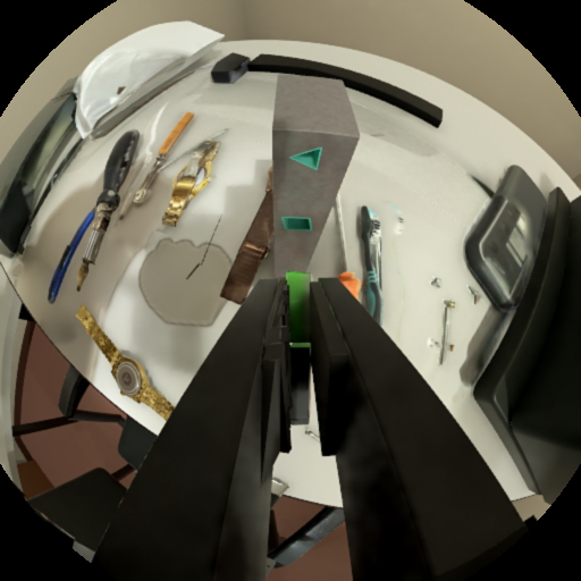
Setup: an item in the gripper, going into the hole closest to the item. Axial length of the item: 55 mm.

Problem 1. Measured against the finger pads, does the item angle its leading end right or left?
Right

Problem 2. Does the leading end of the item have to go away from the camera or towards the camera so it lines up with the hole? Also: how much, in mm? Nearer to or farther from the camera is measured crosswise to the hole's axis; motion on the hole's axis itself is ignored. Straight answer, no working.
Away, 6.9 mm

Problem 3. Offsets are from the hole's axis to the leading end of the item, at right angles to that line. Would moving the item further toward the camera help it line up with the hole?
No

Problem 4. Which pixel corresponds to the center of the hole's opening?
[297, 224]

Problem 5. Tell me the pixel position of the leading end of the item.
[300, 273]

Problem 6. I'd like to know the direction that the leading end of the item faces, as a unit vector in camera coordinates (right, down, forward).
[0.01, -0.98, 0.22]

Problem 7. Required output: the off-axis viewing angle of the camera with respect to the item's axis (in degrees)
73°

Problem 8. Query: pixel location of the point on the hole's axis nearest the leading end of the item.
[297, 278]

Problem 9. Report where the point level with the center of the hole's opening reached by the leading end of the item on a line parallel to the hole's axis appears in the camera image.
[299, 215]

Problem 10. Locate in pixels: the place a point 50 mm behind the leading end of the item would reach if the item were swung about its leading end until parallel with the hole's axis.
[299, 410]
